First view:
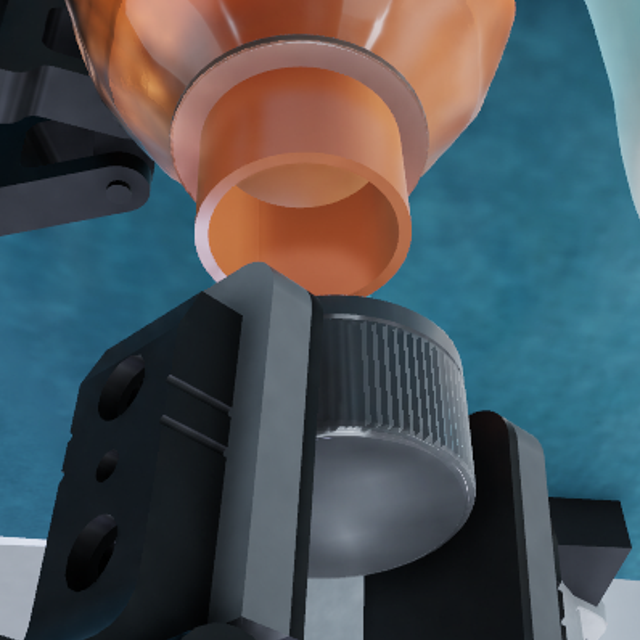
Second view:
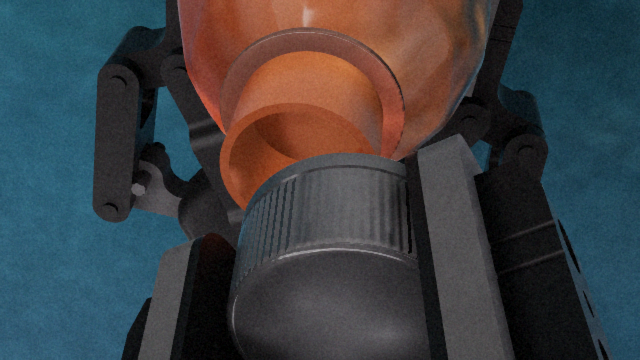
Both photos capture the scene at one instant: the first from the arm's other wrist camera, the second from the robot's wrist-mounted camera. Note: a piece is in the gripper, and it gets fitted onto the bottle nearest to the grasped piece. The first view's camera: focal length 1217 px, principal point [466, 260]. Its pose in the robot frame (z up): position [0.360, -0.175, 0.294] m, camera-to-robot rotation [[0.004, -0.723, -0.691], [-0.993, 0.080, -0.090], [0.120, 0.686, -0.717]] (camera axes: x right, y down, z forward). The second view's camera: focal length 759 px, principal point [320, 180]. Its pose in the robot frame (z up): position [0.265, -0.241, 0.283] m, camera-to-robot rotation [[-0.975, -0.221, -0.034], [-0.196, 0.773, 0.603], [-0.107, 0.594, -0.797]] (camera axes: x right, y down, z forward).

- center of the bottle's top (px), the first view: [304, 237]
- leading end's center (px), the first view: [330, 381]
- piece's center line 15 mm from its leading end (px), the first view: [333, 495]
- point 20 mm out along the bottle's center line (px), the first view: [309, 366]
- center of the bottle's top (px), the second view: [298, 172]
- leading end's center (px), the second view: [348, 237]
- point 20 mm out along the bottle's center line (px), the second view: [279, 259]
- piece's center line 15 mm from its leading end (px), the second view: [346, 320]
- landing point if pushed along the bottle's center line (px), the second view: [356, 175]
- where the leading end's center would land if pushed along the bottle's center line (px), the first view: [325, 289]
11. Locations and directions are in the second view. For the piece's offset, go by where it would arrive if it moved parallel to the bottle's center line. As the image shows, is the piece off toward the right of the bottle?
Yes
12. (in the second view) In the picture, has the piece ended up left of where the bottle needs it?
No
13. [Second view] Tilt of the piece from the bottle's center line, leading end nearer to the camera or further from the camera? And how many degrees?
nearer, 1 degree
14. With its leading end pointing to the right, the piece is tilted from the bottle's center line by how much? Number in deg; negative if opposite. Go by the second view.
-4
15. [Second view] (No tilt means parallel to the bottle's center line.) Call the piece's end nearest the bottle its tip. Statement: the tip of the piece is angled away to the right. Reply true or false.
false
